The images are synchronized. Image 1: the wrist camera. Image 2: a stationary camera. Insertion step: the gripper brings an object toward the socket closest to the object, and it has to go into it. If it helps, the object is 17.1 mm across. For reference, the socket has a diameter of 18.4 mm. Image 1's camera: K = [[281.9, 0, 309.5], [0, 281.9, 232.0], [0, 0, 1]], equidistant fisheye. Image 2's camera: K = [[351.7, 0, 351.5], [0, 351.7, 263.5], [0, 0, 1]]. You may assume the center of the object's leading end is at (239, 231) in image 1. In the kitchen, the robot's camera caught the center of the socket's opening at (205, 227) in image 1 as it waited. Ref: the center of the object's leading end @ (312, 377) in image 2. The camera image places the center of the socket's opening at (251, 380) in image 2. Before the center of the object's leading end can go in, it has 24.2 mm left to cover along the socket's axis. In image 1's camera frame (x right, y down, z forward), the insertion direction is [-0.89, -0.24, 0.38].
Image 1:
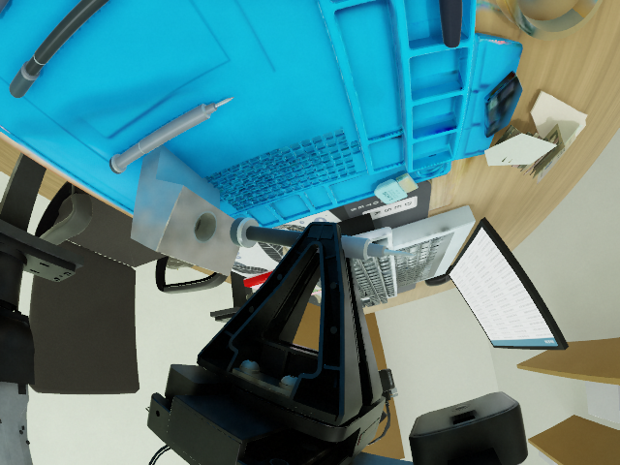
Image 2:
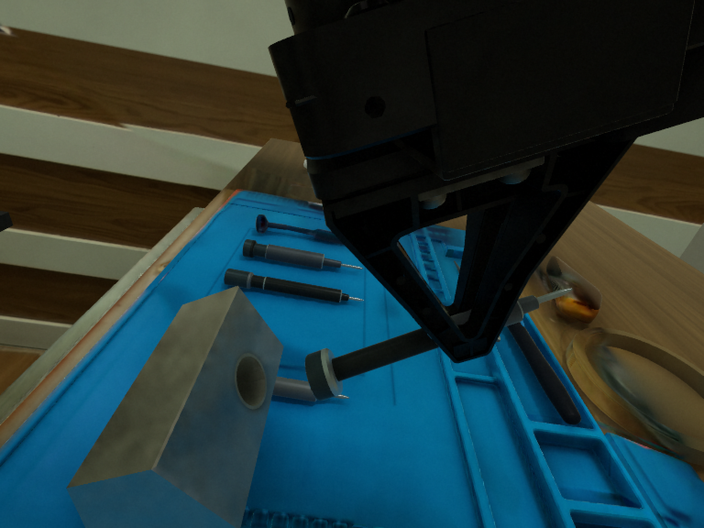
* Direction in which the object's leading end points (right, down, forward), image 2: [-0.94, 0.34, 0.04]
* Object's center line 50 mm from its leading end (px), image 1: (313, 242)
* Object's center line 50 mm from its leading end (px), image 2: (442, 333)
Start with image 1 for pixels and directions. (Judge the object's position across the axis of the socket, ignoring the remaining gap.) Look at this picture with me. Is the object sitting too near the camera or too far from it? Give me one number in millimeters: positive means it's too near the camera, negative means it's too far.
-3.1 mm
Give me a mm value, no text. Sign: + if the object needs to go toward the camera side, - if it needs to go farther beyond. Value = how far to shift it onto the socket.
3.1
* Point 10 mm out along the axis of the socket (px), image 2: (274, 374)
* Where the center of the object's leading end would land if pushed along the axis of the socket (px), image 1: (210, 222)
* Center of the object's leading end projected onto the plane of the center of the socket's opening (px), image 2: (255, 392)
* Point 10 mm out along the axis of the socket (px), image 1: (217, 231)
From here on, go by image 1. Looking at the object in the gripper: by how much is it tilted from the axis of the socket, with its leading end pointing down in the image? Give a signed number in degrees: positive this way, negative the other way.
6
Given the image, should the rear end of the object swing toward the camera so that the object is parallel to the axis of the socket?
No
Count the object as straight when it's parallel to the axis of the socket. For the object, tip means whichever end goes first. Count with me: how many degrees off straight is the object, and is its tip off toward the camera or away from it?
9 degrees, away from the camera.
